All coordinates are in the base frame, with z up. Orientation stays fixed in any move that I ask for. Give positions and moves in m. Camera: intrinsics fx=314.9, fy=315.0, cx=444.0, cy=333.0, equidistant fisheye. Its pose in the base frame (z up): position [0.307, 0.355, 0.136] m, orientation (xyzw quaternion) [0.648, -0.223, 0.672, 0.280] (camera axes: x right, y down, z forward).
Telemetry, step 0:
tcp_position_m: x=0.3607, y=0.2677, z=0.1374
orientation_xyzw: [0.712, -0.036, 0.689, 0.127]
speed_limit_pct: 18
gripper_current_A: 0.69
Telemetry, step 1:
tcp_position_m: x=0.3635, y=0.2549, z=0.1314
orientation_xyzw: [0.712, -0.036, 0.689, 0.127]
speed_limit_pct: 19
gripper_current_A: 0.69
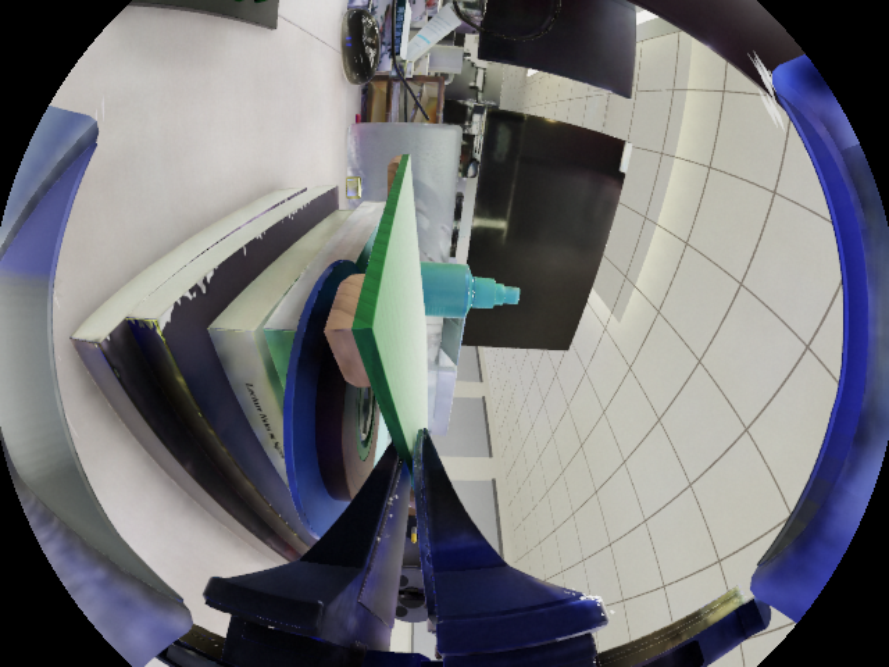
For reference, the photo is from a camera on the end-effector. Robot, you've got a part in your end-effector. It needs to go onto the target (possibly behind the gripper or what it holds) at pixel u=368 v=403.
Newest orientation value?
[0.712, -0.036, 0.689, 0.127]

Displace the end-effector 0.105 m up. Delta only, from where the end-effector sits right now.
x=0.0000, y=0.0000, z=0.1050

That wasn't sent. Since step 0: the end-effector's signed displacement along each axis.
x=0.0028, y=-0.0128, z=-0.0060

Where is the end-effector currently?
x=0.3635, y=0.2549, z=0.1314
